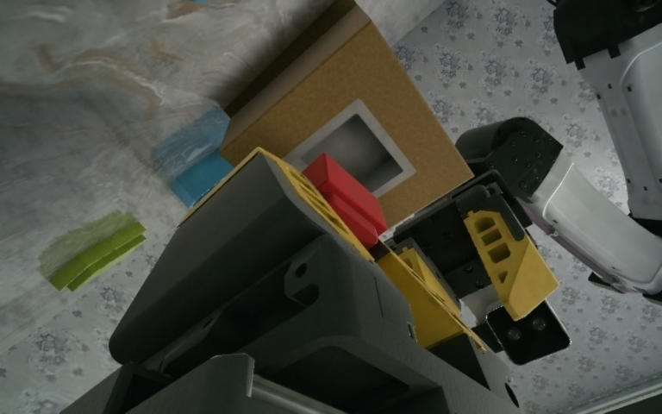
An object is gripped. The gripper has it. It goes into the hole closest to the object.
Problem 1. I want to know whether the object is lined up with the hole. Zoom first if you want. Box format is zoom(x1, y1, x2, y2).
zoom(200, 50, 470, 320)
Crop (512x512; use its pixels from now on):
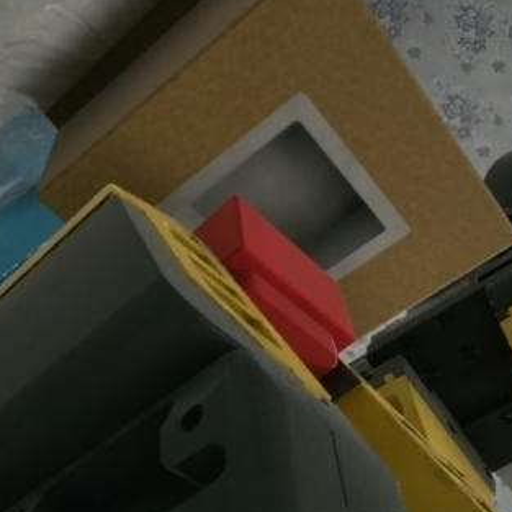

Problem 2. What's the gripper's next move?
Turn the object 5.2° clockwise, as seen from its rear end. Shift the object 12 mm to the right and 3 mm toward the viewer. Then guide it straight in.

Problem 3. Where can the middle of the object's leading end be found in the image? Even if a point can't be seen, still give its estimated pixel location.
(234, 287)

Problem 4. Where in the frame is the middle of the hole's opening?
(281, 223)

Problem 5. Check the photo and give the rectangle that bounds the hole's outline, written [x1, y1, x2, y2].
[170, 118, 387, 310]

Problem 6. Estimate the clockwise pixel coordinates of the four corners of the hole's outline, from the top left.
(170, 217), (297, 118), (387, 229), (267, 310)

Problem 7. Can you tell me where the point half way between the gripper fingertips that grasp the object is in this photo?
(231, 298)

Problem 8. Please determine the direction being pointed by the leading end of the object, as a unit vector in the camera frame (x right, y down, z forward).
[-0.09, -0.59, 0.80]

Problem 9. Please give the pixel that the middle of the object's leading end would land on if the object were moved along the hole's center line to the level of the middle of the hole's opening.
(230, 243)
